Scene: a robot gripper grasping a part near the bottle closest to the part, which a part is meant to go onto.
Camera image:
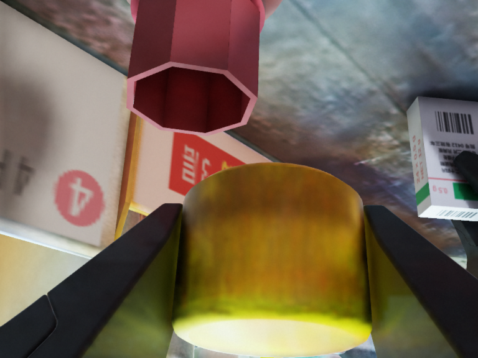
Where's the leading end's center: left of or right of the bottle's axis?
right
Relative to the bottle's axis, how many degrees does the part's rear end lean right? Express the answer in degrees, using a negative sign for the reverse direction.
0
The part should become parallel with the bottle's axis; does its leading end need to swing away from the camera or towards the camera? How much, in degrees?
towards, 4°
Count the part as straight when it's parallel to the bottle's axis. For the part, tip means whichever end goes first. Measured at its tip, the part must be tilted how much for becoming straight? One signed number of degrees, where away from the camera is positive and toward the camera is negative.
-4°
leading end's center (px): [272, 201]
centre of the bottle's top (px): [190, 103]
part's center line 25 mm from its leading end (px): [270, 332]
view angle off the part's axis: 64°
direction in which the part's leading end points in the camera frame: [0.04, -0.88, 0.48]
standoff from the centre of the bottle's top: 22.3 mm
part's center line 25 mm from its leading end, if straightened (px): [270, 334]
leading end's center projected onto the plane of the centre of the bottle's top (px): [273, 103]
